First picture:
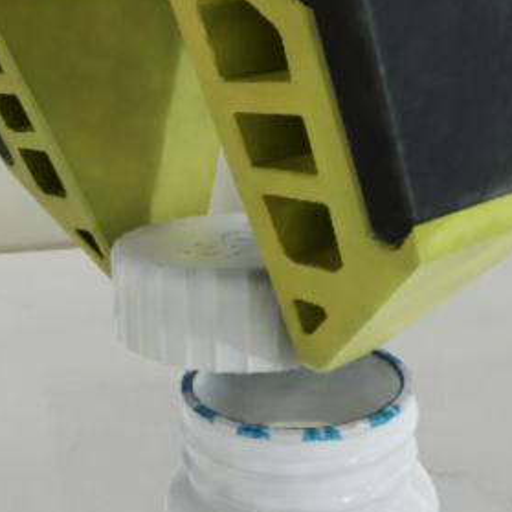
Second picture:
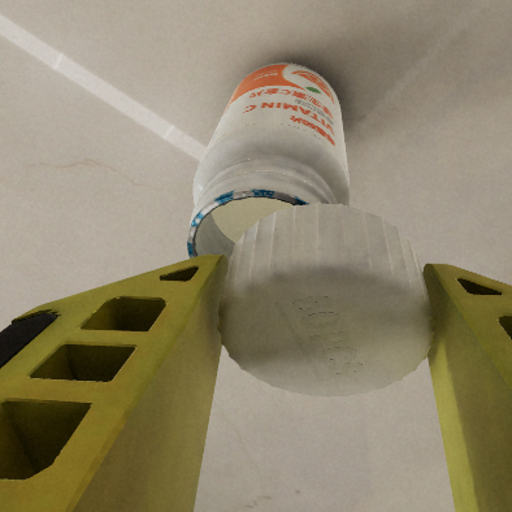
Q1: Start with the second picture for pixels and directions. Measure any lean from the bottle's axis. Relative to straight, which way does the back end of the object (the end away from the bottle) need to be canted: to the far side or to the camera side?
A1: Camera side

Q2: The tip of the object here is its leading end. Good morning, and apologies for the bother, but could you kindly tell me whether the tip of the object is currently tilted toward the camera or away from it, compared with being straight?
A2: Toward

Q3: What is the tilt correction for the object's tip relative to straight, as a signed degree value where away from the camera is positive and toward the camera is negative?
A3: +3°

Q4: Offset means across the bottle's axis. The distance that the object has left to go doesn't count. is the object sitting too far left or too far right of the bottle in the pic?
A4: too far right

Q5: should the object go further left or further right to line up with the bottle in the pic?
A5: further left

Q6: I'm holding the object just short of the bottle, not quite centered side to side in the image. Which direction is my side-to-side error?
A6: Rightward.
